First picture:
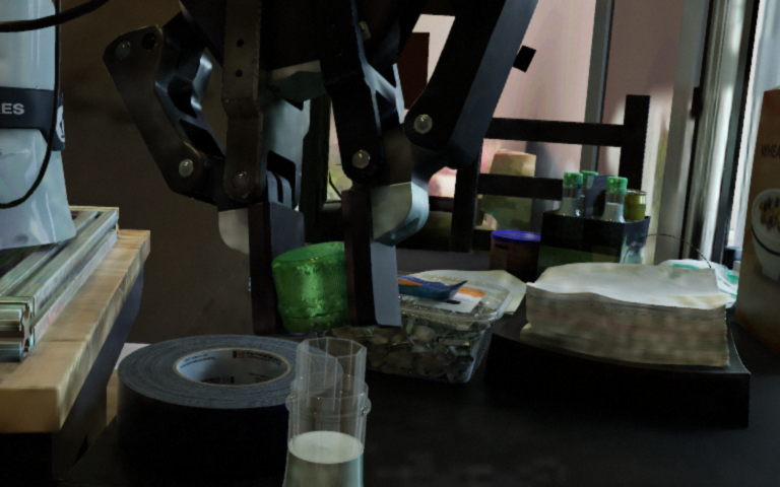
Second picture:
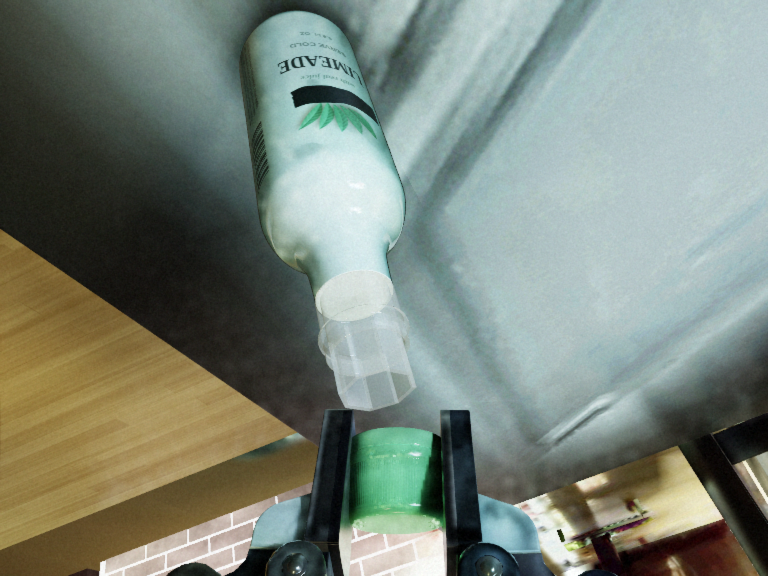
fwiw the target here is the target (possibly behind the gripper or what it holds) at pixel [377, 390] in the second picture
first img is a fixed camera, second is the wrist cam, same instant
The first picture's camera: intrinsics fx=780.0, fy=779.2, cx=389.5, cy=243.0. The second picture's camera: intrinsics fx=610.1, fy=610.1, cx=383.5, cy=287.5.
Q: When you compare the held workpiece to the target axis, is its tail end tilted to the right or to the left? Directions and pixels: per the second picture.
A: left
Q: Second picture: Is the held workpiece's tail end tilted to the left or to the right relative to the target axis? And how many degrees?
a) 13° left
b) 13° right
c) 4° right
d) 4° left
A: a
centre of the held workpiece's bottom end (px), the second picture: [396, 444]
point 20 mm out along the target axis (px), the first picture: [335, 281]
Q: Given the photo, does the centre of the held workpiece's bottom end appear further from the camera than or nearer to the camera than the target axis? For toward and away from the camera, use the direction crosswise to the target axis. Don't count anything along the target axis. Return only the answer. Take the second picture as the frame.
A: further
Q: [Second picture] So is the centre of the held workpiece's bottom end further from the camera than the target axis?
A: yes
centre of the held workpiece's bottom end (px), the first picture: [327, 318]
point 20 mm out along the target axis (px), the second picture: [395, 463]
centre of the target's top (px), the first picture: [331, 347]
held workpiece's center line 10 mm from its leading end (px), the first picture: [320, 284]
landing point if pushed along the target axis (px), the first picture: [325, 356]
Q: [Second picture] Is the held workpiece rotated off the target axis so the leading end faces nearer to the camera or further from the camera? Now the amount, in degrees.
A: 4° nearer
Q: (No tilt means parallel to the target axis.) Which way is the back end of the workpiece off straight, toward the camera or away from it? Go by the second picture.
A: Away from the camera, by 4°.
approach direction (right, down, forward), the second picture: [-0.22, -0.75, 0.62]
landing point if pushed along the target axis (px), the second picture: [386, 405]
